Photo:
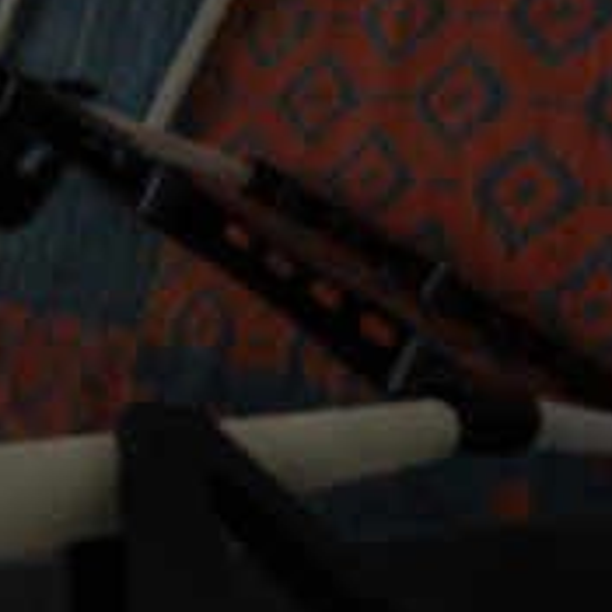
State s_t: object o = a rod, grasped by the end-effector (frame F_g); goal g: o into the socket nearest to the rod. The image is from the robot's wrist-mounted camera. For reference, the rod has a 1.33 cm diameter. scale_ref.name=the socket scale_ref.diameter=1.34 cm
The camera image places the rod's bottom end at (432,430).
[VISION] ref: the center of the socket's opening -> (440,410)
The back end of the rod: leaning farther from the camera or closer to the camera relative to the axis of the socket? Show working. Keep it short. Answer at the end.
Leading end at (432,430)
50 mm back along its center line: (308,451)
If it were straight, that would be at (287,413)
The difference has a component of 23.5 px closer to the camera
At about 4.34 px/mm, that's 23.5 / 4.34 = 5.4 mm
Its back end leans asin(5.4 / 50) = 6° that way, so its leading end points farther from the camera
Answer: closer
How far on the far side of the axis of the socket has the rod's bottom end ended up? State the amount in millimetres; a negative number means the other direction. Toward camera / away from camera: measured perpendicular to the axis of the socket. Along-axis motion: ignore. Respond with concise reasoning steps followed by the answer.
Leading end at (432,430), socket at (440,410)
Gap along the axis ≈ 6.3 mm
Pushed straight in, it lands at (446,431)
Its miss has a component of 9.1 px closer to the camera
Scale that way ≈ 3.76 px/mm
Offset = 9.1 / 3.76 = 2.4 mm
Answer: -2.4
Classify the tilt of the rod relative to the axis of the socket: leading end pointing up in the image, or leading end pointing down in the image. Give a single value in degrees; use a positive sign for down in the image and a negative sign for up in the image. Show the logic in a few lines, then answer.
Leading end at (432,430)
50 mm back along its center line: (308,451)
If it were straight, that would be at (287,413)
The difference has a component of 34.5 px down in the image
At about 5.63 px/mm, that's 34.5 / 5.63 = 6.1 mm
Its back end leans asin(6.1 / 50) = 7° that way, so its leading end points up in the image
Answer: -7
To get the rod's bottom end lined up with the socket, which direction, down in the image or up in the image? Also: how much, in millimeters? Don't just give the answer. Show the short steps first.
Leading end at (432,430), socket at (440,410)
Gap along the axis ≈ 6.3 mm
Pushed straight in, it lands at (446,431)
Its miss has a component of 20.4 px down in the image
Scale that way ≈ 4.39 px/mm
Offset = 20.4 / 4.39 = 4.6 mm
Answer: up, 4.6 mm
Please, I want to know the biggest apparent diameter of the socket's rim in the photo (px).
59 px
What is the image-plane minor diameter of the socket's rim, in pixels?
50 px
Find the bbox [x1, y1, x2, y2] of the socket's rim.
[415, 380, 466, 439]
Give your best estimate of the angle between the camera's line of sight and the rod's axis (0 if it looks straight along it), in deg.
26°
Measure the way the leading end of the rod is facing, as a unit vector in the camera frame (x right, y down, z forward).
[0.55, -0.05, 0.83]
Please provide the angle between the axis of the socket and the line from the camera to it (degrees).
31°
